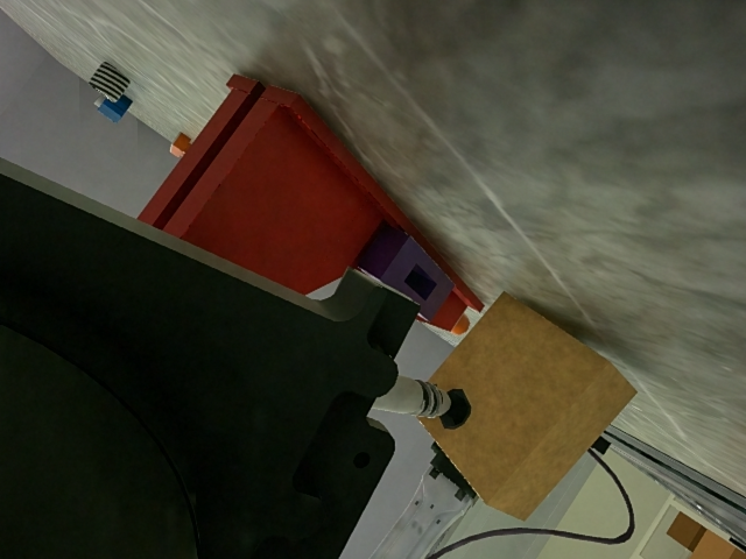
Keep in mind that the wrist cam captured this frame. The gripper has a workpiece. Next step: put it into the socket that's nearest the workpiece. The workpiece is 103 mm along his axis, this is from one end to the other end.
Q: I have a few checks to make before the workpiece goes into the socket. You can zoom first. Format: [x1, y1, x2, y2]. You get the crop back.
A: [350, 350, 470, 470]
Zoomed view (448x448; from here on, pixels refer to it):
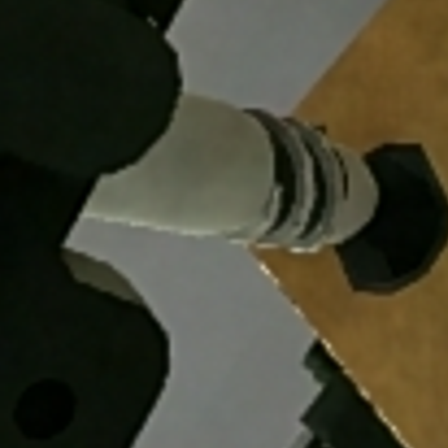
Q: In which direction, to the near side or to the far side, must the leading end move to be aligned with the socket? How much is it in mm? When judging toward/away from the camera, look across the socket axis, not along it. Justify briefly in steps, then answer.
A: Leading end at (355,197), socket at (387,217)
Gap along the axis ≈ 6.5 mm
Pushed straight in, it lands at (386,216)
Its miss has a component of 1.4 px to the far side
Scale that way ≈ 6.96 px/mm
Offset = 1.4 / 6.96 = 0.2 mm
Answer: 0.2 mm to the near side
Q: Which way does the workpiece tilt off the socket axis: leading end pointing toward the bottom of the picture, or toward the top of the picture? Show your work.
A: Leading end at (355,197)
30 mm back along its center line: (173,159)
If it were straight, that would be at (197,99)
The difference has a component of 63.6 px toward the bottom of the picture
At about 9.62 px/mm, that's 63.6 / 9.62 = 6.6 mm
Its tail end leans asin(6.6 / 30) = 13° that way, so its leading end points toward the top of the picture
Answer: Up
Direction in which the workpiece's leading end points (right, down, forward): [0.73, 0.29, 0.62]
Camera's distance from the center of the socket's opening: 22.8 cm
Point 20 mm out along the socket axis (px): (289,156)
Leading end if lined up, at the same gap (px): (356,198)
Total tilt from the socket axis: 13°
